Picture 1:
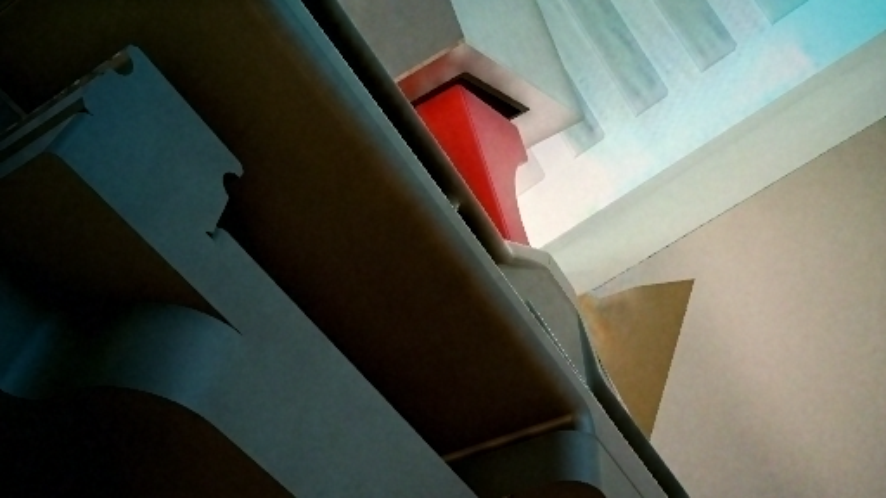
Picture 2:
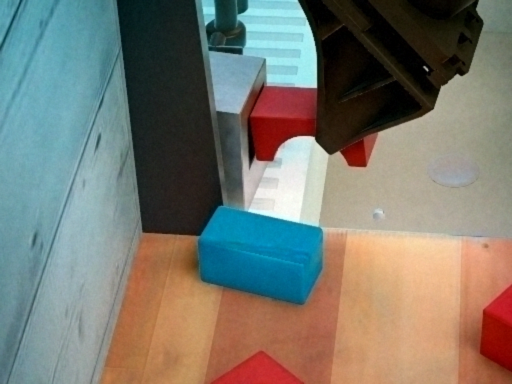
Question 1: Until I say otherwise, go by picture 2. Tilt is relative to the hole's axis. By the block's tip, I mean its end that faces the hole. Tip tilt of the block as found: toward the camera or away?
As found, the tip is tilted 4.1° away from the camera.

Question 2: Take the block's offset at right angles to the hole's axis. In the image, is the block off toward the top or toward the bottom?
Top

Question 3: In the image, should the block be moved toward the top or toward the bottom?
Bottom

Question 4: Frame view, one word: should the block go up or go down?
down

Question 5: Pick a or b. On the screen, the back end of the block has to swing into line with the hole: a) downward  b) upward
a

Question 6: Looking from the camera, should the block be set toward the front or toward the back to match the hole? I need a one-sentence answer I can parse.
It should be set toward the back.
